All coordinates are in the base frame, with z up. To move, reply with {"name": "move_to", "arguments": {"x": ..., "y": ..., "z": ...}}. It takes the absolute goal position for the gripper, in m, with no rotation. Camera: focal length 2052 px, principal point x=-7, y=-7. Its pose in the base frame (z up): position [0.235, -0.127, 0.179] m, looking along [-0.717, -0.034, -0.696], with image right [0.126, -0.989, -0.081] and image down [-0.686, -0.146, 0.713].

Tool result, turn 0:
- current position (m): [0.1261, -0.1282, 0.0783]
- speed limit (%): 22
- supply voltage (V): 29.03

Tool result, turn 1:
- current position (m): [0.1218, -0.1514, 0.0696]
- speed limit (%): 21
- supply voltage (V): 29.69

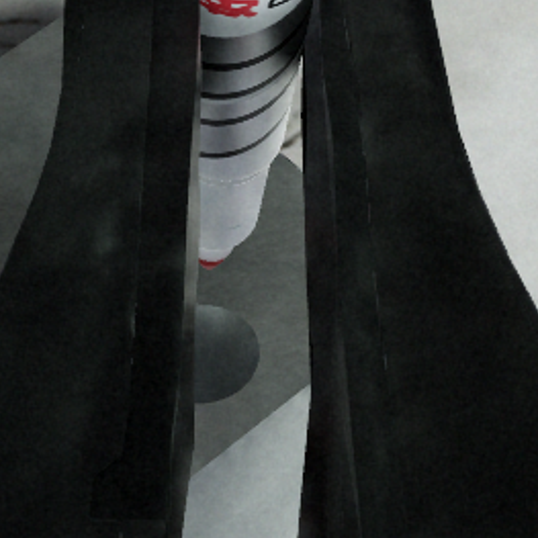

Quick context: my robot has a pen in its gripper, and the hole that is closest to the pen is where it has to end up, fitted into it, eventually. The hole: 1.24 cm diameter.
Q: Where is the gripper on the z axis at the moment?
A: 0.0696
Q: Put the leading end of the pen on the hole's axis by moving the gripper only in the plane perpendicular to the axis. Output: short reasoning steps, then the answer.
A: Now at [0.1218, -0.1514, 0.0696]
Move by [-0.0007, 0.0022, 0.0002]
x: 0.1218 - 0.0007 = 0.1211
y: -0.1514 + 0.0022 = -0.1492
z: 0.0696 + 0.0002 = 0.0698
=> {"name": "move_to", "arguments": {"x": 0.1211, "y": -0.1492, "z": 0.0698}}
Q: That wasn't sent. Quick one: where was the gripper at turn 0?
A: [0.1261, -0.1282, 0.0783]
